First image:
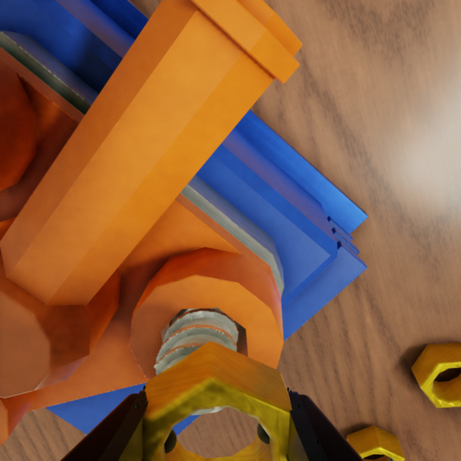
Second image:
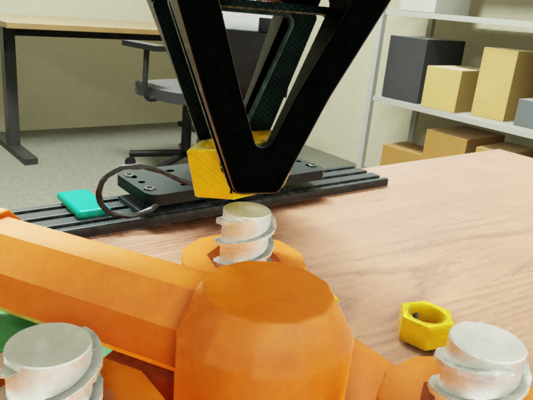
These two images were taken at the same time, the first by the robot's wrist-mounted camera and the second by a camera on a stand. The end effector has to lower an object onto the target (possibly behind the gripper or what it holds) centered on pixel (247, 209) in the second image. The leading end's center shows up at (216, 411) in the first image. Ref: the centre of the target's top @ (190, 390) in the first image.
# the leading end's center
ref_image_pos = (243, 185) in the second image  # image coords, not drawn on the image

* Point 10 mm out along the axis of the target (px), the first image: (182, 424)
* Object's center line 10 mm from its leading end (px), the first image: (217, 441)
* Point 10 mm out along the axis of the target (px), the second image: (249, 180)
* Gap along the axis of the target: 5.8 mm
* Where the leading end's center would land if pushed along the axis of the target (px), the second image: (242, 202)
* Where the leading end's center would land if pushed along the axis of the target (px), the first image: (218, 392)

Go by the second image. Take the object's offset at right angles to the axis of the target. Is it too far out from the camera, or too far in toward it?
Too far out from the camera, 6.5 mm.

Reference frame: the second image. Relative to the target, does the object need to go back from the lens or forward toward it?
Forward toward the lens, 6.5 mm.

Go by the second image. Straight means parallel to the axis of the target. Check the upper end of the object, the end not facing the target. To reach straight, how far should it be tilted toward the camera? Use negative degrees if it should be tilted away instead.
4°

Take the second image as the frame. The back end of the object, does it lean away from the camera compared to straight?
Yes

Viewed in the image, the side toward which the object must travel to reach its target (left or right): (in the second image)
Right

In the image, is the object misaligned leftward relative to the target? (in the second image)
Yes

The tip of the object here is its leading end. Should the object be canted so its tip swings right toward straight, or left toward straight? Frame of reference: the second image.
Left

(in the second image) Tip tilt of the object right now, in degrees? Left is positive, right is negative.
-14°

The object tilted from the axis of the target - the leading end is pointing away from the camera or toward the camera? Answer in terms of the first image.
Away
